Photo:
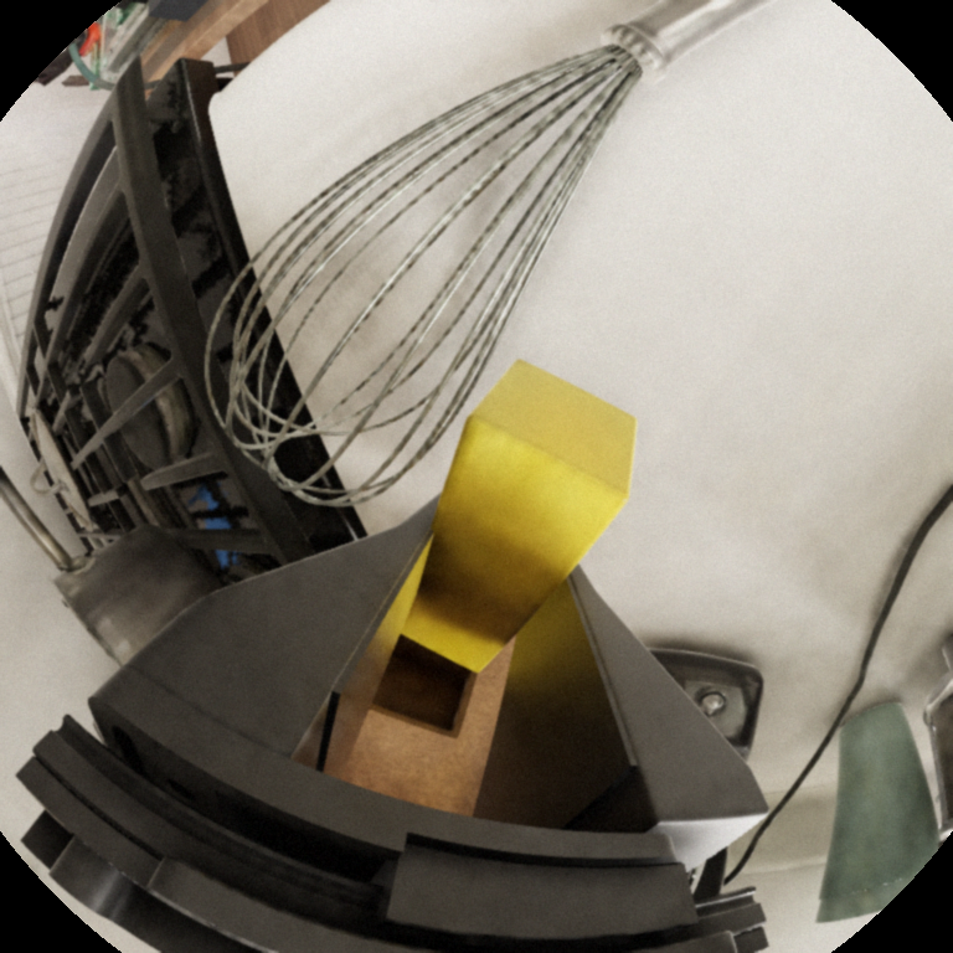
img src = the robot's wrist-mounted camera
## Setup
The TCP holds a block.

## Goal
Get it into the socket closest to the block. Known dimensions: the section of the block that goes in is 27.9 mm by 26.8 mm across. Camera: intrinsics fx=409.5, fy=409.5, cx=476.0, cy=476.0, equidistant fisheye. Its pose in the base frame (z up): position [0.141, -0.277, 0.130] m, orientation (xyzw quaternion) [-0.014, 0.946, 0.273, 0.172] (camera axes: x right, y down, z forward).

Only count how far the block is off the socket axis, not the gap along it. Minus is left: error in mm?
7 mm

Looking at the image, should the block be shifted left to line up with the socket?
Yes

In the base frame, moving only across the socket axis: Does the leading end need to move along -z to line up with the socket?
No

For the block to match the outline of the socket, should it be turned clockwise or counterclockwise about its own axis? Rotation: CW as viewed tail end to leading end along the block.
Counterclockwise

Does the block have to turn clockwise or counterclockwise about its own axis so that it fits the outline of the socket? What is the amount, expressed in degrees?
Counterclockwise, 6°

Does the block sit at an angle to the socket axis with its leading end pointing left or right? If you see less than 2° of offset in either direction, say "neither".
Left

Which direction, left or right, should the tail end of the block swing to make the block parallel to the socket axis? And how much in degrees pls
Left, 7°

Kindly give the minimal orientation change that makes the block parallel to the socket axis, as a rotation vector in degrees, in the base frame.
[5, -1, 8]

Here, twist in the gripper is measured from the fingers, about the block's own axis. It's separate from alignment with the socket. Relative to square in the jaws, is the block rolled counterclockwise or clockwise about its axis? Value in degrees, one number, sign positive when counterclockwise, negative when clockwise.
-10

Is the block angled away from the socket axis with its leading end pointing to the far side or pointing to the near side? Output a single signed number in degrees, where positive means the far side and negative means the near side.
7

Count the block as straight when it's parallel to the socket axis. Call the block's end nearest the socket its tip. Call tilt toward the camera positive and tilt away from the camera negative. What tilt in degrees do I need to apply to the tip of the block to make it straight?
+7°

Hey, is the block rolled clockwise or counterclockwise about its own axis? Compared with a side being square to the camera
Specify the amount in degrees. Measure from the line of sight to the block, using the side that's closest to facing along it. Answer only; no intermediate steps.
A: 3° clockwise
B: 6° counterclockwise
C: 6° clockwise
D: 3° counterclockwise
D

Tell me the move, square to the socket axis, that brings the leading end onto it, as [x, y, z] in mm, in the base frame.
[3.8, -1.0, 13.4]

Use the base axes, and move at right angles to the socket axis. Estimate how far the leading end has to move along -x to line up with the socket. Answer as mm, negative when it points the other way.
-4

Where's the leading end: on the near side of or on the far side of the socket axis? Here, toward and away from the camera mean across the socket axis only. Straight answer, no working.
Far side

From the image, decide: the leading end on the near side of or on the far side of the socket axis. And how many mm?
Far side, 12 mm
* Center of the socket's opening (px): (420, 678)
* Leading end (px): (454, 620)
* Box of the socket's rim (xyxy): [360, 628, 476, 731]
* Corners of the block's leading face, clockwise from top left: (434, 570), (507, 608), (478, 675), (396, 632)
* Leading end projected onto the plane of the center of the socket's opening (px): (446, 652)
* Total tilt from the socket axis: 10°
